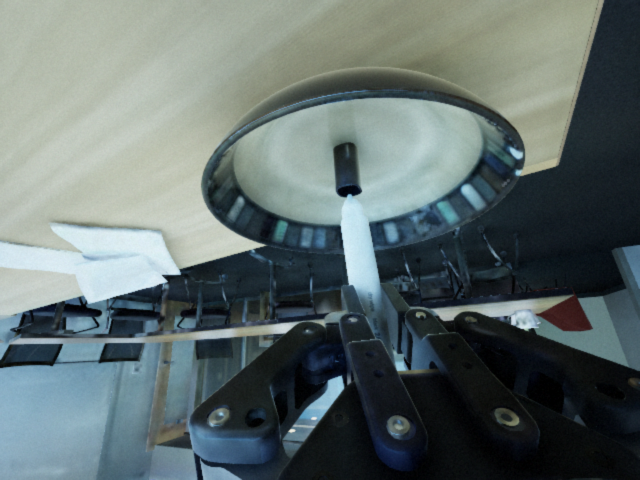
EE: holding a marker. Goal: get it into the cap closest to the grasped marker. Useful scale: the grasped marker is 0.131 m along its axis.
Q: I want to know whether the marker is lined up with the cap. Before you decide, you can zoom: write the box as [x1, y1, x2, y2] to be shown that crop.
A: [300, 160, 400, 260]
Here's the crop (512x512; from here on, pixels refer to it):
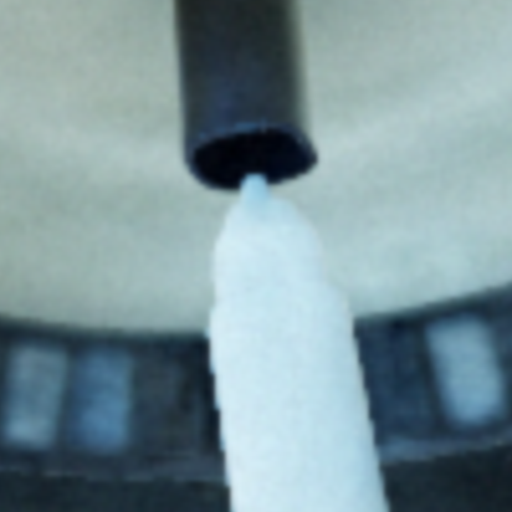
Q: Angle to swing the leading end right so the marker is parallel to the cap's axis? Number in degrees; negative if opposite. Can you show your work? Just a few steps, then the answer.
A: Leading end at (253, 180)
30 mm back along its center line: (283, 356)
If it were straight, that would be at (271, 380)
The difference has a component of 13.3 px right
At about 7.7 px/mm, that's 13.3 / 7.7 = 1.7 mm
Its rear end leans asin(1.7 / 30) = 3° that way, so its leading end points left
So: 3
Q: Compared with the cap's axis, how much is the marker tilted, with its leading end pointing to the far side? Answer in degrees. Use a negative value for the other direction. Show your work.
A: If it were straight, the marker would be seen about 62° from end-on
It's seen about 49° from end-on
Its rear end leans 62 - 49 = 13° to the near side, so its leading end points to the far side
So: 13
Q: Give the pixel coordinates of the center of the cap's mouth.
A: (250, 158)
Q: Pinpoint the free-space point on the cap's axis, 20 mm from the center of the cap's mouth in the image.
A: (261, 289)
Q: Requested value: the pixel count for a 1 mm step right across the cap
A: 7.2
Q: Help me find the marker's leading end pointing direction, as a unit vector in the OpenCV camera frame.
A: [-0.07, -0.84, 0.54]
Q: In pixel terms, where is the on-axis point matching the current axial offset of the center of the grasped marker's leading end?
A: (251, 174)
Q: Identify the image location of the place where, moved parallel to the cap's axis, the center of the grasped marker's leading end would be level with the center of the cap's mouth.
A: (252, 164)
